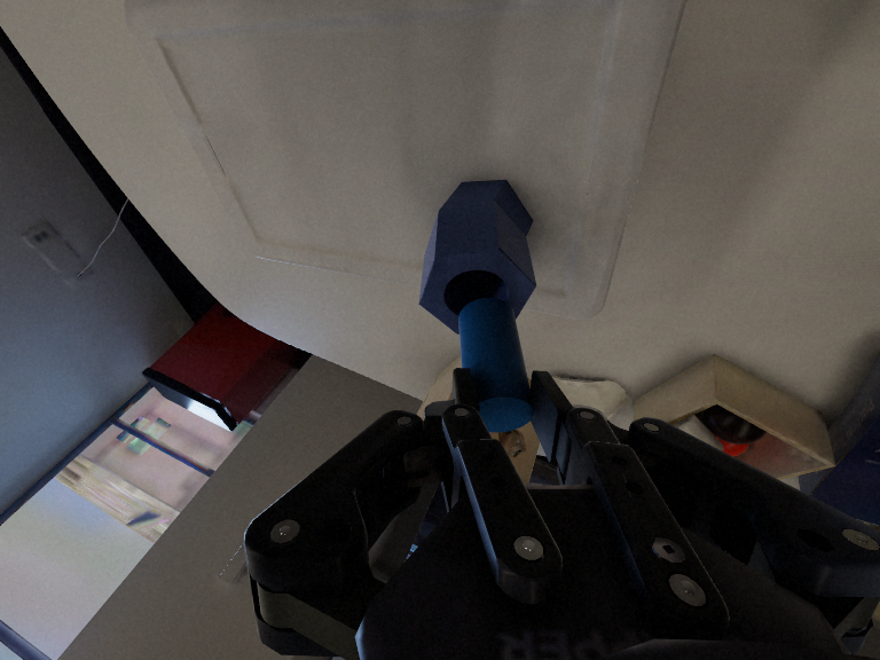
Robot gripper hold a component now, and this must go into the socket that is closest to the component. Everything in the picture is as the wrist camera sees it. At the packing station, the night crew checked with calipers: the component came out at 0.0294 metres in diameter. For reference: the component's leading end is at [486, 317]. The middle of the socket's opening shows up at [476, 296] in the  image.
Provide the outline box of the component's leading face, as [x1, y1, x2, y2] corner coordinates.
[458, 297, 514, 336]

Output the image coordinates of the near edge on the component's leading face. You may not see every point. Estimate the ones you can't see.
[485, 297]

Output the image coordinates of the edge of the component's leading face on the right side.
[514, 314]

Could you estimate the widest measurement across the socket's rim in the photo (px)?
65 px

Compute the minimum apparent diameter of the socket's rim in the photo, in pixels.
49 px

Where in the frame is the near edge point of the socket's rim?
[474, 270]

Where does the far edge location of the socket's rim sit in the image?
[477, 319]

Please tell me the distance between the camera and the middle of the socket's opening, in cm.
20.7 cm

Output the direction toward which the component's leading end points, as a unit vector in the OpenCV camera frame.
[-0.02, -0.73, 0.68]

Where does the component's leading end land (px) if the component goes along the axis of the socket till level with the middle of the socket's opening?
[485, 306]

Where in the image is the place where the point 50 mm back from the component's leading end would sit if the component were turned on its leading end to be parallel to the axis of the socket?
[491, 396]

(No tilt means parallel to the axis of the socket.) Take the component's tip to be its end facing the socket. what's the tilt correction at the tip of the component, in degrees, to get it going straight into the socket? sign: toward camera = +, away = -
-2°

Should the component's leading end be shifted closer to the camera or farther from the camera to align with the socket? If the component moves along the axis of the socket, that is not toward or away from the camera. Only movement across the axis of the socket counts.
Closer

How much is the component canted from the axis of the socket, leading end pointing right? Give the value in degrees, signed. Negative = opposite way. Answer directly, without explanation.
-3

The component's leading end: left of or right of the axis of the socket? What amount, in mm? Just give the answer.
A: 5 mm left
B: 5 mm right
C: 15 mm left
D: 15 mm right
B

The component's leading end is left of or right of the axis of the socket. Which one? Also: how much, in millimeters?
Right, 5 mm
